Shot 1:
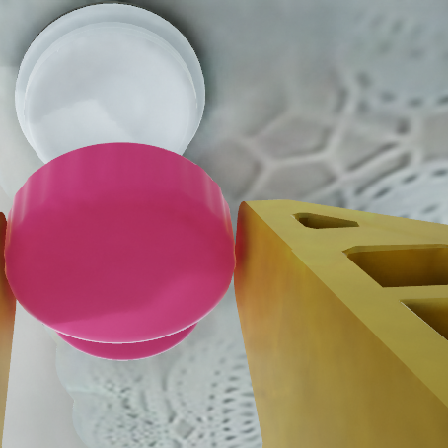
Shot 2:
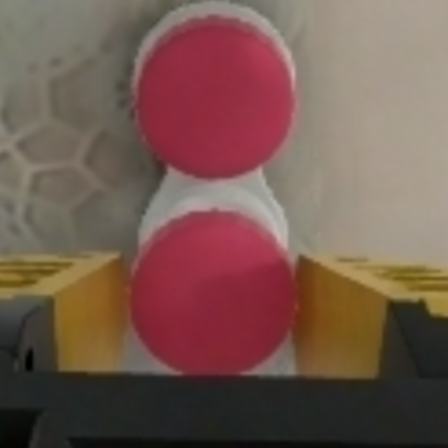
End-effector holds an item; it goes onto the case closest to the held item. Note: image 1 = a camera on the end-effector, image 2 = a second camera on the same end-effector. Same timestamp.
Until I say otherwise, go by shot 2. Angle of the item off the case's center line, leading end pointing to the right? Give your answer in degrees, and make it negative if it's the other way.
-1
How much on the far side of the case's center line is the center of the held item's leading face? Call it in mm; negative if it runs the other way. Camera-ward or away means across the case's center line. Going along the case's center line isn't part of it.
-5
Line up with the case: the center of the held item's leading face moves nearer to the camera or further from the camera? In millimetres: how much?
5 mm further
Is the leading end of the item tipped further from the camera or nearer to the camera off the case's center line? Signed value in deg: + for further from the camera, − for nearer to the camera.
8
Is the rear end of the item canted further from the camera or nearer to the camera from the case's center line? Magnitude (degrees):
8° nearer
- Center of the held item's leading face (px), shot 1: (118, 230)
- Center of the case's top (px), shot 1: (109, 118)
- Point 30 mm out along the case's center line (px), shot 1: (113, 235)
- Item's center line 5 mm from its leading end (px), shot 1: (119, 258)
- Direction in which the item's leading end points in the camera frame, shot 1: [0.01, -0.70, 0.71]
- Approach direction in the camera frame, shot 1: [0.02, -0.59, 0.81]
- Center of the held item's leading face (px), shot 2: (212, 287)
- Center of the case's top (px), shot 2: (214, 254)
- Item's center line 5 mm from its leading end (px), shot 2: (212, 298)
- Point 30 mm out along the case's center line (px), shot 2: (214, 336)
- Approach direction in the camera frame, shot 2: [-0.02, -0.48, 0.88]
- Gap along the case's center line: 22 mm
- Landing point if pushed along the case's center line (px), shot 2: (212, 231)
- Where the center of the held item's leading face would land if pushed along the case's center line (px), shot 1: (114, 147)
